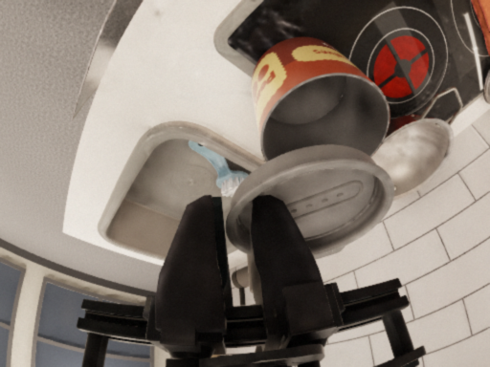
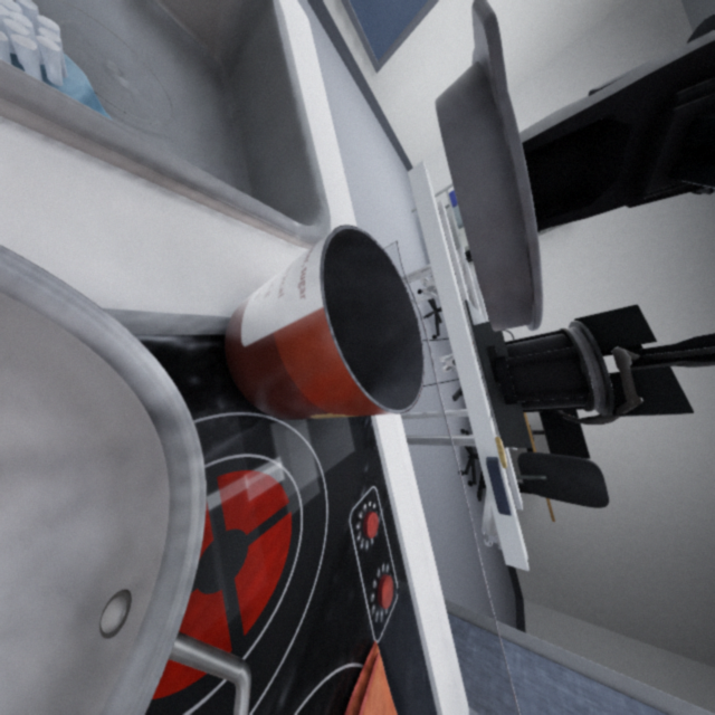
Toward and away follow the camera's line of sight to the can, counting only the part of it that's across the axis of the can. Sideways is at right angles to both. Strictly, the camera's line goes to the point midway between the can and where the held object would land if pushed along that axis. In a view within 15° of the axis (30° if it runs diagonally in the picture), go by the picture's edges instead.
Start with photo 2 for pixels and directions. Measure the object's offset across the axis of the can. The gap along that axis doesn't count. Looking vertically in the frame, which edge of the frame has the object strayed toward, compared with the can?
The top edge

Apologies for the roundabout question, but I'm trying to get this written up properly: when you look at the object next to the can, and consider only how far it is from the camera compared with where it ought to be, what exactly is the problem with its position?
It's too far from the camera

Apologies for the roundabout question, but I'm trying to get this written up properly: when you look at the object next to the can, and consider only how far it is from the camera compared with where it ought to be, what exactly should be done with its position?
Move it closer to the camera

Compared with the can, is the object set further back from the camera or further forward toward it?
Further back
